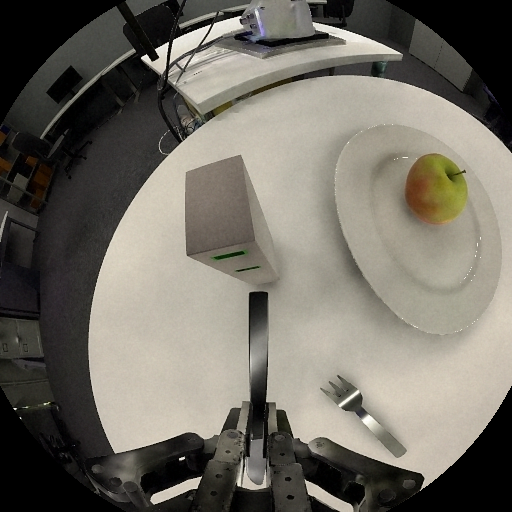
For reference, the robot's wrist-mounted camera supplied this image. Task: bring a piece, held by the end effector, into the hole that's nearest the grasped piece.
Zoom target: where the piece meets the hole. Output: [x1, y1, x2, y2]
[170, 250, 310, 390]
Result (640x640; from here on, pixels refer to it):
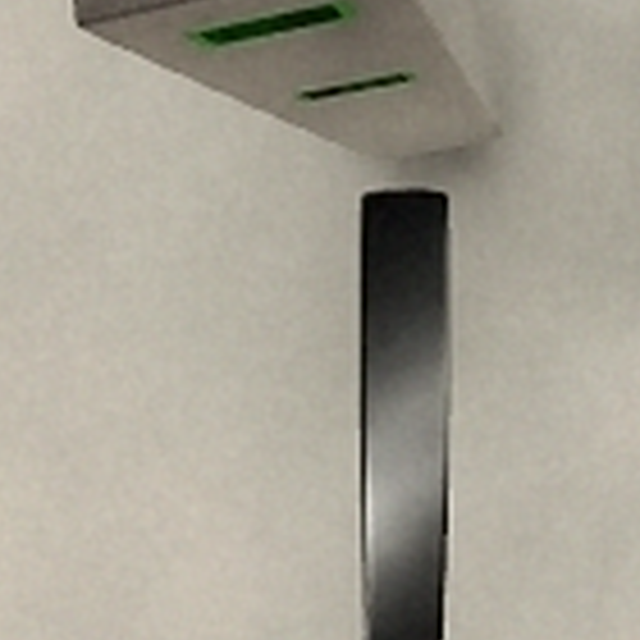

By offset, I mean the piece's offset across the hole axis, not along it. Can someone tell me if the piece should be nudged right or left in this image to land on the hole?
It should be nudged left.

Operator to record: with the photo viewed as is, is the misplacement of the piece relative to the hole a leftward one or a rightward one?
Rightward

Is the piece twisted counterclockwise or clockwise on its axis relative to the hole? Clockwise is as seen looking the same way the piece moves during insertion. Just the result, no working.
clockwise

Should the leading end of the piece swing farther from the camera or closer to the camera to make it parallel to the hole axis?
farther

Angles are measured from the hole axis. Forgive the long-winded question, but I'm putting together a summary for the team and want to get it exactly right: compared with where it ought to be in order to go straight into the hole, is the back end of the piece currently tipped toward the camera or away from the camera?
Away

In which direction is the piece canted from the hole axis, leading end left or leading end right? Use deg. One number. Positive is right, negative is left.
9

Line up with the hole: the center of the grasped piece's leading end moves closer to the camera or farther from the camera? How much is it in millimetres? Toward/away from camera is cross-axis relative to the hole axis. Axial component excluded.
Unclear from this view: somewhere between 5 mm closer and 8 mm farther. A closer look or another angle would help.

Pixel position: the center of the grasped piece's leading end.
(404, 190)

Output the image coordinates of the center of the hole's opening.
(355, 87)

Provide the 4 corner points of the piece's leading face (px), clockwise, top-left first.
(358, 189), (444, 188), (450, 190), (362, 192)

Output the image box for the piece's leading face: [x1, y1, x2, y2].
[358, 188, 450, 192]

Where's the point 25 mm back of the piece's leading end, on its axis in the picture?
(403, 380)

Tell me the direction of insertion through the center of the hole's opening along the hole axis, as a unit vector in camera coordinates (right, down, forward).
[-0.16, -0.95, 0.26]

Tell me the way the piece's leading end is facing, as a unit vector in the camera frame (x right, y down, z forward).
[0.01, -1.00, 0.06]

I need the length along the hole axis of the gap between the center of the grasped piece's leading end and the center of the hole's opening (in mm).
14

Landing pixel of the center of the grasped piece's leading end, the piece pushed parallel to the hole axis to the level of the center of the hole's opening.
(387, 85)

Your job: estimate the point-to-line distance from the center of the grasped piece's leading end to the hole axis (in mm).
5
